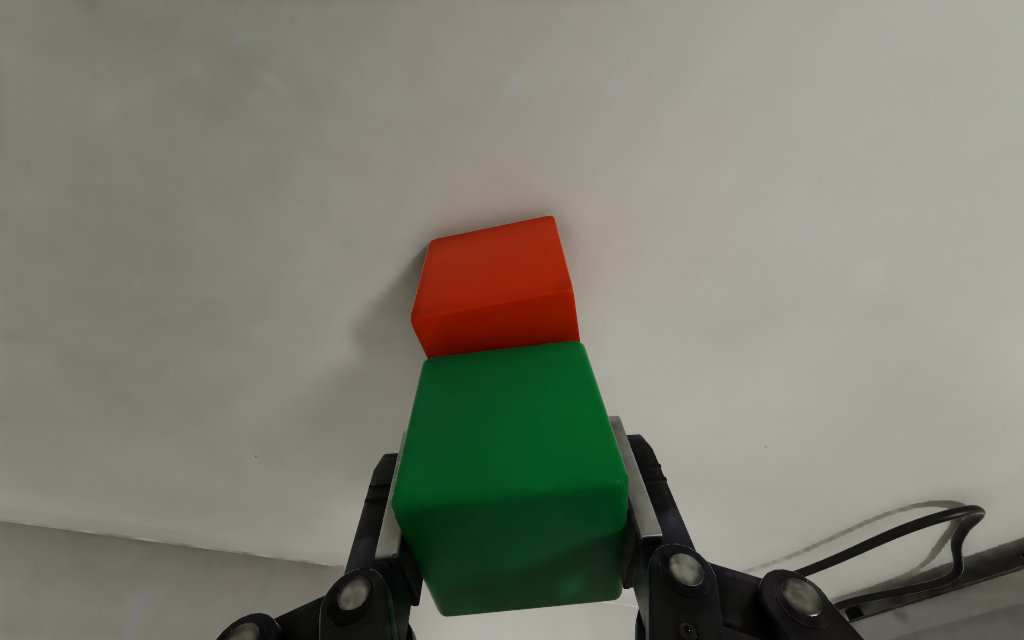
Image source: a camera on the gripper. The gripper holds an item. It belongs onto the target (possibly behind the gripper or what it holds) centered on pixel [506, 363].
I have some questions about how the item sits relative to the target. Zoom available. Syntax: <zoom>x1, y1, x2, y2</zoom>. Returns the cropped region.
<zoom>280, 110, 810, 640</zoom>
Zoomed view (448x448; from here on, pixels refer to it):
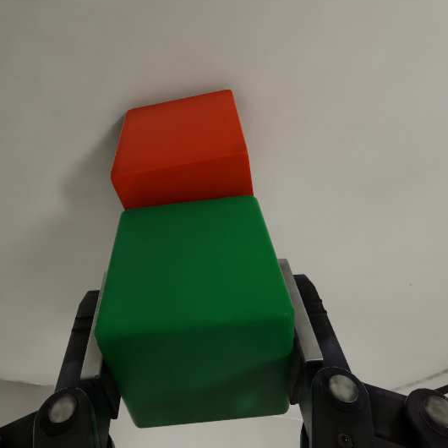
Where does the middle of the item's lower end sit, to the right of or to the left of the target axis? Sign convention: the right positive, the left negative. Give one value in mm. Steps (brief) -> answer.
Leading end at (195, 251), target at (191, 213)
Gap along the axis ≈ 6.4 mm
Pushed straight on, it lands at (195, 238)
Its miss has a component of 2.6 px to the right
Scale that way ≈ 2.51 px/mm
Offset = 2.6 / 2.51 = 1.0 mm
=> 1.0
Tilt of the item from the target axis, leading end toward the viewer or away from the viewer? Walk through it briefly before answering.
Leading end at (195, 251)
50 mm back along its center line: (202, 381)
If it were straight, that would be at (201, 391)
The difference has a component of 9.0 px toward the viewer
At about 1.39 px/mm, that's 9.0 / 1.39 = 6.5 mm
Its back end leans asin(6.5 / 50) = 7° that way, so its leading end points away from the viewer
=> away
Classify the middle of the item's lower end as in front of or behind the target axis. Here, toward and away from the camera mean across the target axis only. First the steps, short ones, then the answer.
Leading end at (195, 251), target at (191, 213)
Gap along the axis ≈ 6.4 mm
Pushed straight on, it lands at (195, 238)
Its miss has a component of 24.7 px away from the viewer
Scale that way ≈ 1.71 px/mm
Offset = 24.7 / 1.71 = 14.4 mm
=> behind
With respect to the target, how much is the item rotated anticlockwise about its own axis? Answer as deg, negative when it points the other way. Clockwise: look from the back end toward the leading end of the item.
-5
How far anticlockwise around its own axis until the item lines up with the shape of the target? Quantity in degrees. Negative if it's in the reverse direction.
5
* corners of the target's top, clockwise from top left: (107, 177), (248, 151), (260, 244), (148, 261)
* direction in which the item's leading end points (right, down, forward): [-0.04, -0.53, 0.85]
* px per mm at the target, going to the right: 2.6
